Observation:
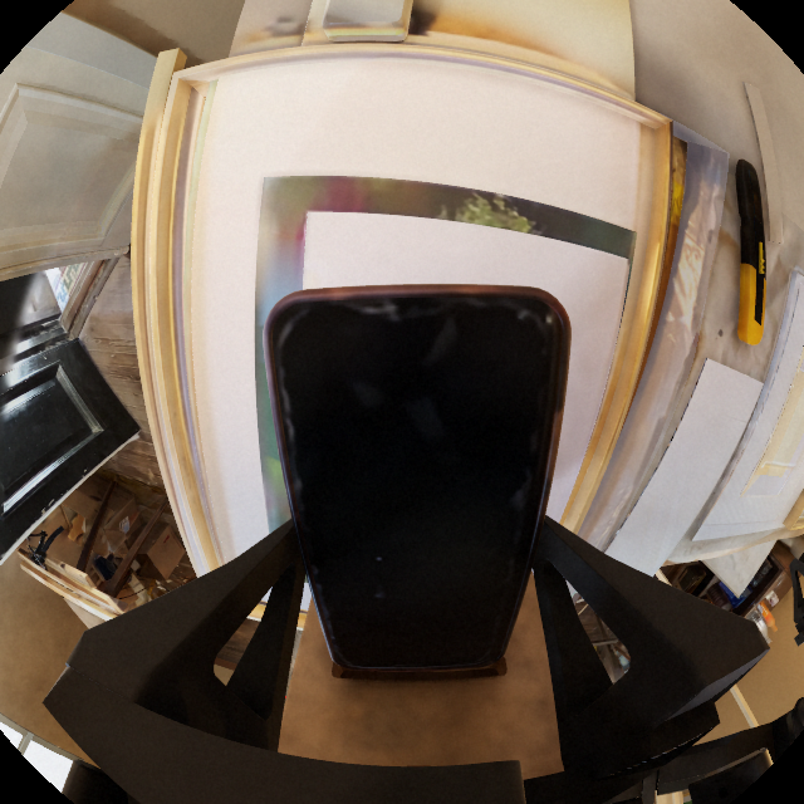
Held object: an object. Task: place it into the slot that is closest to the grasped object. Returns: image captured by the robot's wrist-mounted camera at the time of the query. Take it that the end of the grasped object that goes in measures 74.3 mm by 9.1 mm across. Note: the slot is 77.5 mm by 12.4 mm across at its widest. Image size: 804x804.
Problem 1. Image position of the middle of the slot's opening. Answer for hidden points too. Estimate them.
(419, 669)
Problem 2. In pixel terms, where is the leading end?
(418, 665)
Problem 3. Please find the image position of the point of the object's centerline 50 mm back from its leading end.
(419, 599)
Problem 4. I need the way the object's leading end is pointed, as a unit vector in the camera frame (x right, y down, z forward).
[0.03, 0.94, 0.33]
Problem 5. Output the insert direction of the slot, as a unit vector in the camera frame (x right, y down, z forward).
[0.04, 0.91, 0.40]
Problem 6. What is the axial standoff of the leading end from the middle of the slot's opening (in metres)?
0.0007 m
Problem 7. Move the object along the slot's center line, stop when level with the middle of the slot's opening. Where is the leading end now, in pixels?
(418, 665)
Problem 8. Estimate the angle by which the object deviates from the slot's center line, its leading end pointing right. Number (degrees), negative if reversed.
-1.0
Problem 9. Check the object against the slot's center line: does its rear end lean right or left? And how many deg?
right, 1.0 degrees
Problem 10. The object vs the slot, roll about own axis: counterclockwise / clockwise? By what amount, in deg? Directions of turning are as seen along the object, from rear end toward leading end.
counterclockwise, 1.5 degrees
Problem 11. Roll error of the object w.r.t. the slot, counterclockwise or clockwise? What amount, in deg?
counterclockwise, 1.5 degrees
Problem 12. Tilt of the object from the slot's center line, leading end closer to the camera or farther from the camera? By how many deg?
closer, 4.5 degrees
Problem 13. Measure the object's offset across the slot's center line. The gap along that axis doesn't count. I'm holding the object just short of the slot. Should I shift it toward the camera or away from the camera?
I should shift it toward the camera.
